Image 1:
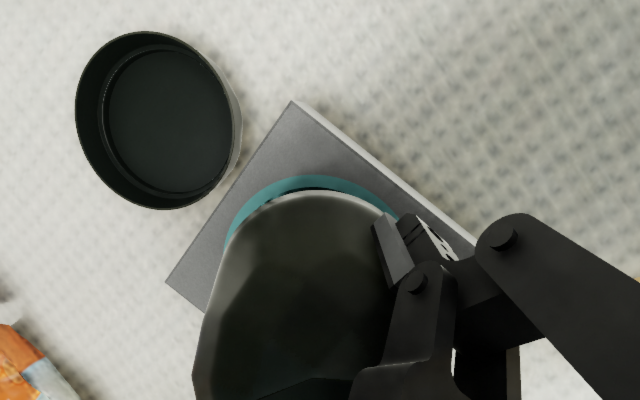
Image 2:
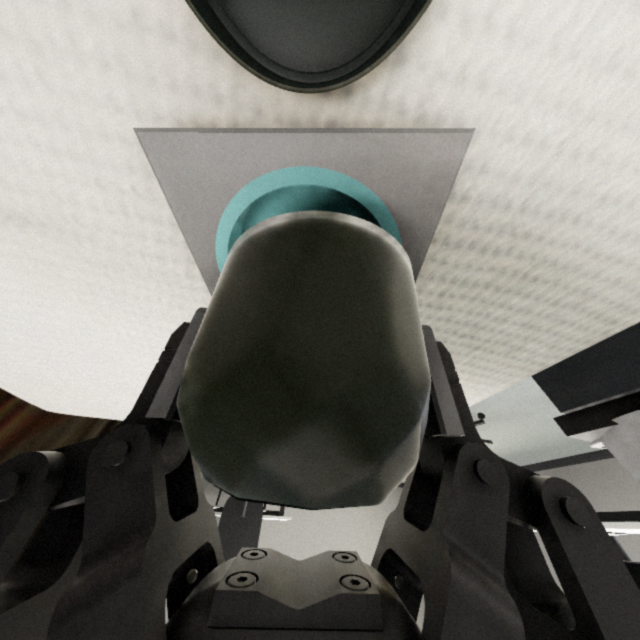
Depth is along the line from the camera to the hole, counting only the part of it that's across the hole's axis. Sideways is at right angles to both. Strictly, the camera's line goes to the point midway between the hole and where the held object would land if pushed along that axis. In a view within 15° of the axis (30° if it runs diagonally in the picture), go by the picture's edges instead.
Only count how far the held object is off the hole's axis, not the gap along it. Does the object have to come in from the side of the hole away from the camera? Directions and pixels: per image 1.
No
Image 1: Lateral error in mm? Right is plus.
1 mm
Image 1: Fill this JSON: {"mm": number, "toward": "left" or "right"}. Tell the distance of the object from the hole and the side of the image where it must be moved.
{"mm": 1, "toward": "left"}
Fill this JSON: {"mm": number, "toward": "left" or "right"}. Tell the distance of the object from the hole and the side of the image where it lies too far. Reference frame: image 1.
{"mm": 1, "toward": "right"}
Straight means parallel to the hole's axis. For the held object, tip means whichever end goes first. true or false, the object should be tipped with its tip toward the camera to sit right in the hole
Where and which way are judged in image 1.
false
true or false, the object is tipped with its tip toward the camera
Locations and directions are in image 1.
true
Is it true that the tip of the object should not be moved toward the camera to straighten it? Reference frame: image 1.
Yes
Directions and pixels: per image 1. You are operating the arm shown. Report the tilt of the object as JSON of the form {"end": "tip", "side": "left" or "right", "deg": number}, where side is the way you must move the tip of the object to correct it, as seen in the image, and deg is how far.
{"end": "tip", "side": "right", "deg": 15}
